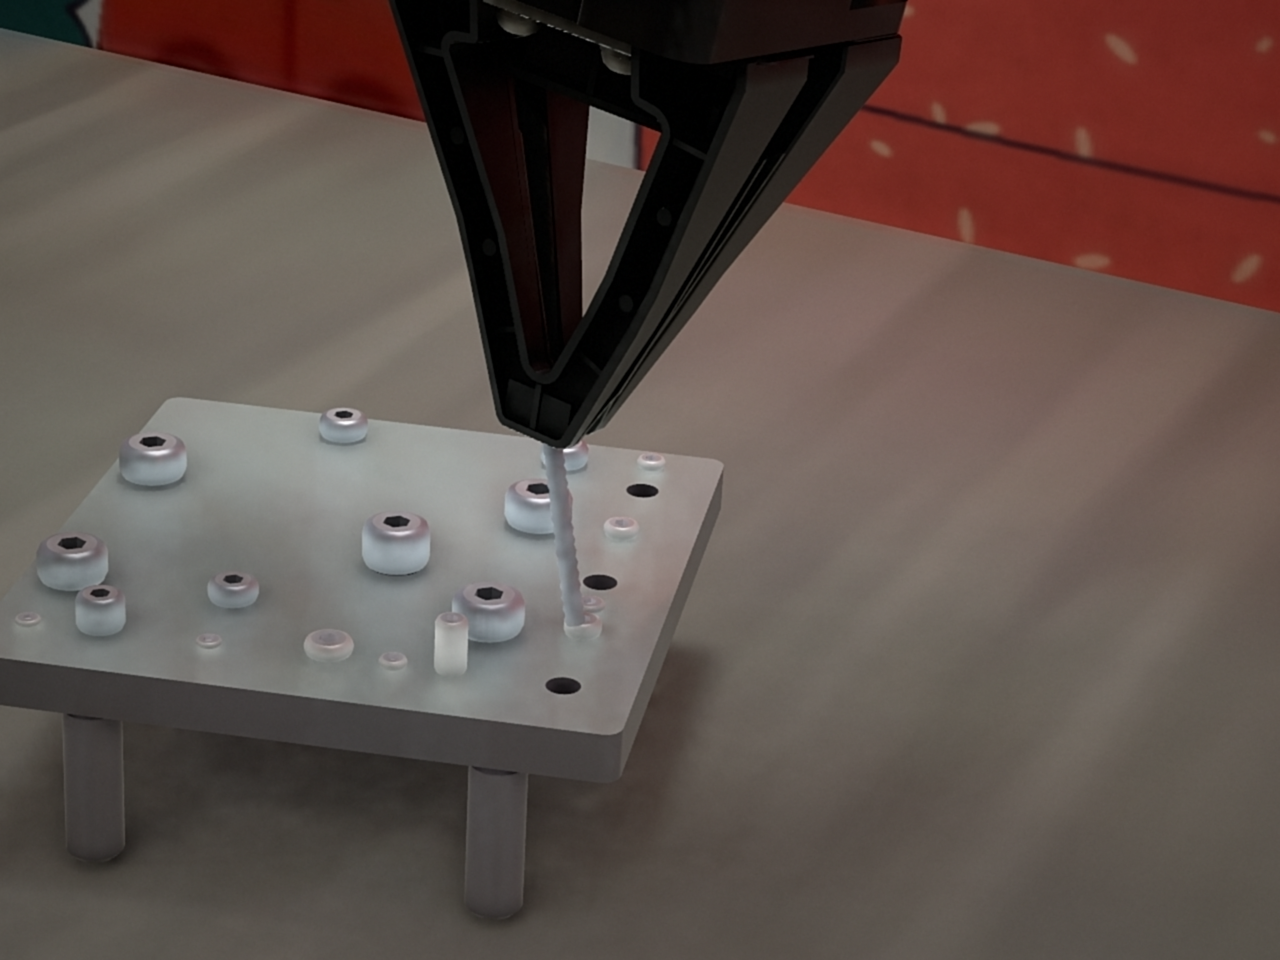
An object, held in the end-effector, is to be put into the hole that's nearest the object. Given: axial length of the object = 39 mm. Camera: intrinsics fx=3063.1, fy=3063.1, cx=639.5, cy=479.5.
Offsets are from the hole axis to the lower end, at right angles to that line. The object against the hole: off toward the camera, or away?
toward the camera
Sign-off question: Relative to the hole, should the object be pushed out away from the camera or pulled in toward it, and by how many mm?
Out away from the camera, 1.3 mm
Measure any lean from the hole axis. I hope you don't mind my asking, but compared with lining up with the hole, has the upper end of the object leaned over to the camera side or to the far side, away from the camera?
Far side
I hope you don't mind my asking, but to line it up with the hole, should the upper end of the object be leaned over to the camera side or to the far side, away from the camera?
Camera side
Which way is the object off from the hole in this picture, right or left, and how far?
Right, 1.5 mm
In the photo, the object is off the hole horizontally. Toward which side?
The right side
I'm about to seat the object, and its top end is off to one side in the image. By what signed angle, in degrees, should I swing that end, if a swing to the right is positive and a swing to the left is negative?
10°
